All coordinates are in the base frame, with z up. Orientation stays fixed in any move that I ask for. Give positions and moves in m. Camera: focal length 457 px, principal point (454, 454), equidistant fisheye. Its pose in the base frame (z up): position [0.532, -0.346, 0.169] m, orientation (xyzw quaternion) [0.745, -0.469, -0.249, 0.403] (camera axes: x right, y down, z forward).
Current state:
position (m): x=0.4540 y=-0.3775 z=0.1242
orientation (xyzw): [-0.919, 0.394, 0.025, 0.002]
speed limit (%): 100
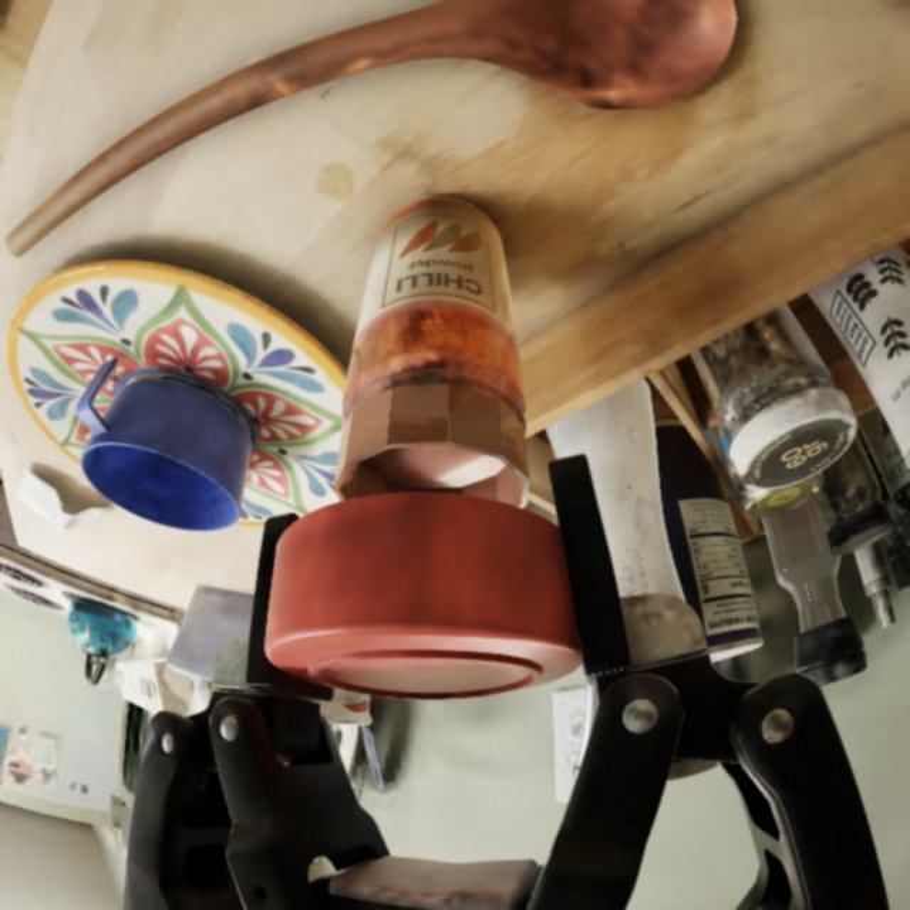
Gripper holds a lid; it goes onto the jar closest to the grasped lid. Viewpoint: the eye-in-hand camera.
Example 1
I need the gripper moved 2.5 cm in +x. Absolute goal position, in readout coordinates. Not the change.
x=0.4790 y=-0.3775 z=0.1242
